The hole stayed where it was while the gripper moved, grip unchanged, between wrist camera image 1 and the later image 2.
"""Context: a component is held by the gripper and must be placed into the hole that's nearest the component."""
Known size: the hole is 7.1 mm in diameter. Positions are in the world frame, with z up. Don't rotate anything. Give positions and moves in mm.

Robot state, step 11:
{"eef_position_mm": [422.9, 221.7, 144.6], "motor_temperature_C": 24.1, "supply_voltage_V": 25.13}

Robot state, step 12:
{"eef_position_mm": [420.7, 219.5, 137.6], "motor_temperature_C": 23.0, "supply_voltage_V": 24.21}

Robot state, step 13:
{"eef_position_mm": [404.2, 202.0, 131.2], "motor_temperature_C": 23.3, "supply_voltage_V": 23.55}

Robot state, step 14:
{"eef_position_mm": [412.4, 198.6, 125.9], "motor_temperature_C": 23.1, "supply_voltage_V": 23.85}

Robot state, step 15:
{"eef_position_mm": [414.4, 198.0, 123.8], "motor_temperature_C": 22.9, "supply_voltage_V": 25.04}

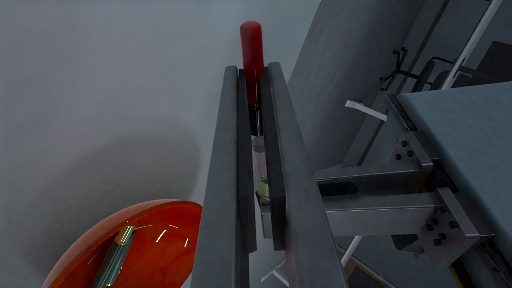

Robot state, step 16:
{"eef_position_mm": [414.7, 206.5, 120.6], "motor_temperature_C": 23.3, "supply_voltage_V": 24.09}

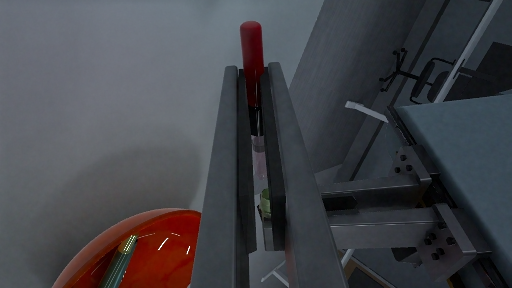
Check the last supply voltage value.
24.09 V
